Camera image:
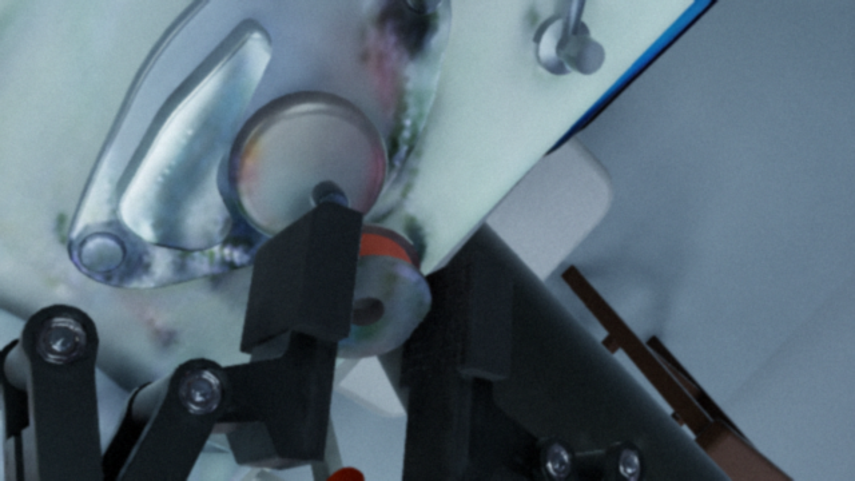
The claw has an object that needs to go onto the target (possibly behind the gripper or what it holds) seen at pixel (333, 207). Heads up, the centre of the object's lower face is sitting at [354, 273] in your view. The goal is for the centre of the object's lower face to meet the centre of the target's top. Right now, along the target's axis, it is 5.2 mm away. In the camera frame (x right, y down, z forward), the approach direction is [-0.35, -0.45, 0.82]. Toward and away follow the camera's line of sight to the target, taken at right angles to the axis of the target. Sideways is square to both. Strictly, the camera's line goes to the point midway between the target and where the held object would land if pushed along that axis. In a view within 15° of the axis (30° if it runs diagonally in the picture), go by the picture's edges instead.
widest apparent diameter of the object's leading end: 132 px
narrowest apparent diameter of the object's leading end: 96 px
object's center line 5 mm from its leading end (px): [359, 294]
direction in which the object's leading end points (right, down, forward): [-0.22, -0.63, 0.75]
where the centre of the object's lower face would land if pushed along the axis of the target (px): [346, 258]
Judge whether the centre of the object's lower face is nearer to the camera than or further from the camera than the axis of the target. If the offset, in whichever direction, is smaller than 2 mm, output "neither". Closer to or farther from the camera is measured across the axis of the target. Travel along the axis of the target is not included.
further
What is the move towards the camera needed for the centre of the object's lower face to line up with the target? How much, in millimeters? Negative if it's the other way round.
9.7
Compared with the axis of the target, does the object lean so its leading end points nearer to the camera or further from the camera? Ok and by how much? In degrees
nearer, 7.5°
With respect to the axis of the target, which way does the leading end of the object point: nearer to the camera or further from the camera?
nearer
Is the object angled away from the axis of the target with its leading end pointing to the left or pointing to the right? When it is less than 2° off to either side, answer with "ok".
right
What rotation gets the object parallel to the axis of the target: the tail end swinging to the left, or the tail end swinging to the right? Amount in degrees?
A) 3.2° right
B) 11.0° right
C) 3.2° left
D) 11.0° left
B
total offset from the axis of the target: 10.0 mm
